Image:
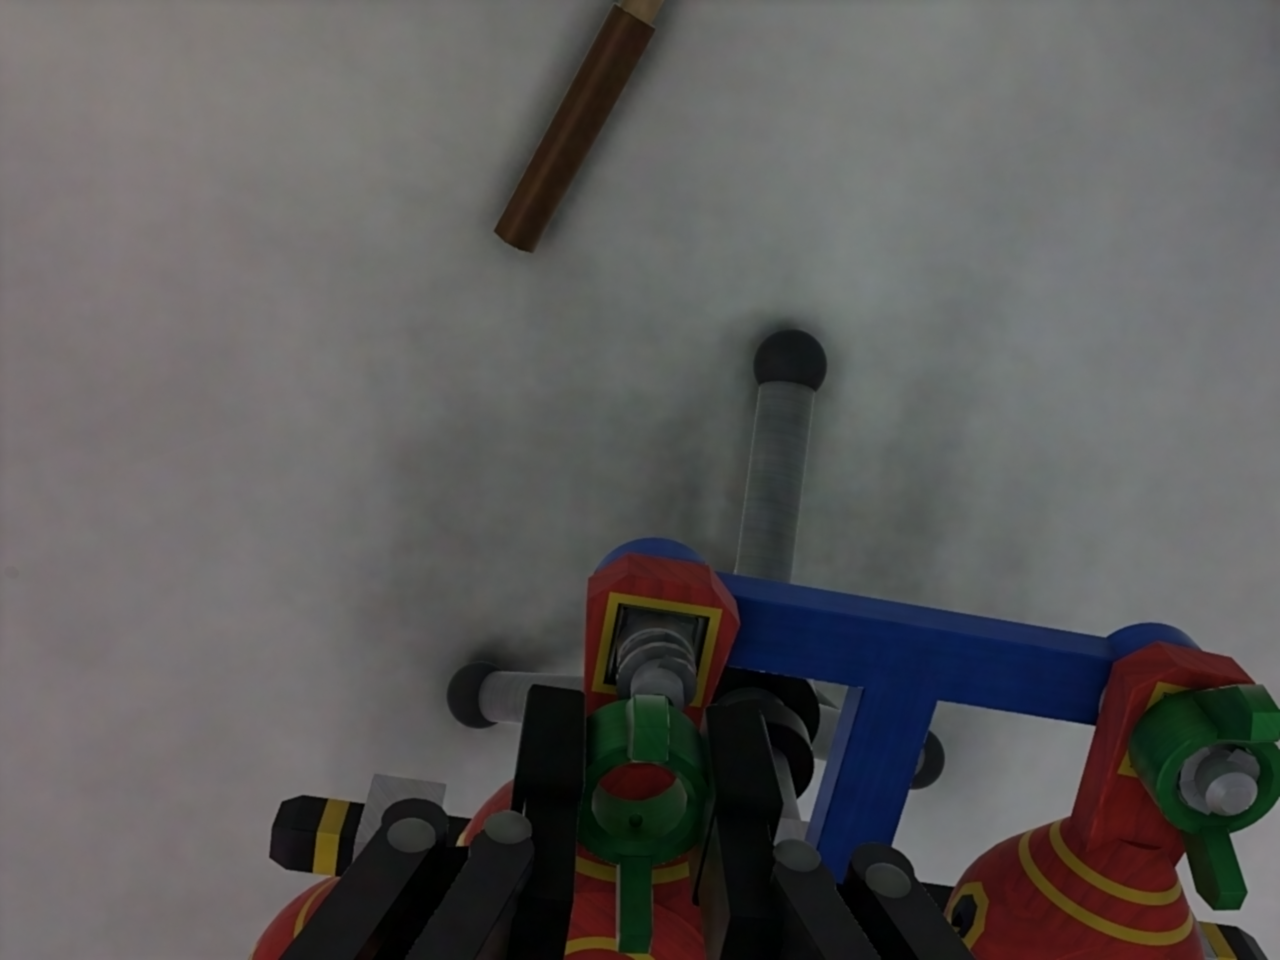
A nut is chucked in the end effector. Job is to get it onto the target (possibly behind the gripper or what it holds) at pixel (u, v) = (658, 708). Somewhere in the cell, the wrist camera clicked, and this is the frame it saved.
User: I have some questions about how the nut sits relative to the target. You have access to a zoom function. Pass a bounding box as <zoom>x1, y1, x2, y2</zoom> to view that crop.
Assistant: <zoom>460, 650, 770, 960</zoom>
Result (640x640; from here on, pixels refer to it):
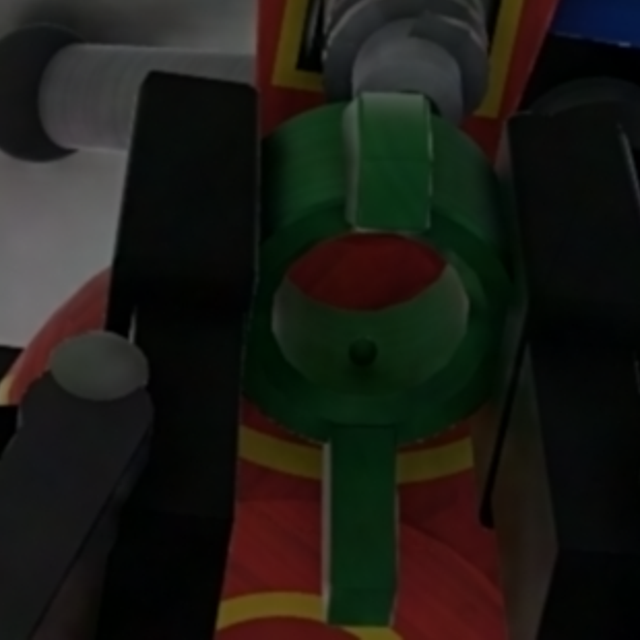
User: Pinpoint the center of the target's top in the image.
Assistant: [408, 121]
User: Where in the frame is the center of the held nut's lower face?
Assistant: [363, 220]
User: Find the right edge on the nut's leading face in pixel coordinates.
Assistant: [506, 210]
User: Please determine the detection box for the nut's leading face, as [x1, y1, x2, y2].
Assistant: [220, 96, 506, 340]
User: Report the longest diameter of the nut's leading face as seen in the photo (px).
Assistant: 286 px
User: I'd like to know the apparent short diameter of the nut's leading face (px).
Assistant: 242 px
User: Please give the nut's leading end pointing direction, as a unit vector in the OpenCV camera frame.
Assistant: [-0.04, -0.36, 0.93]
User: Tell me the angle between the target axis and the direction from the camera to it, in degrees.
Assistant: 33.9°
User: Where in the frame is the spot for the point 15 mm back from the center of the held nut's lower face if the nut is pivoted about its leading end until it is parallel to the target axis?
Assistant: [371, 378]
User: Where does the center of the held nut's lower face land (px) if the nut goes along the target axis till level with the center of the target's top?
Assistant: [362, 188]
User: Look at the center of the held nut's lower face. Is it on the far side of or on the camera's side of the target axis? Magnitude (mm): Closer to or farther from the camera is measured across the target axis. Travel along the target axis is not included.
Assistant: Far side, 4.9 mm
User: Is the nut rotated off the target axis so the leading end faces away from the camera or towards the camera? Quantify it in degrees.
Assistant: Away, 2.2°
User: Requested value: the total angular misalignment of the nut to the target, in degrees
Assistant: 2.3°
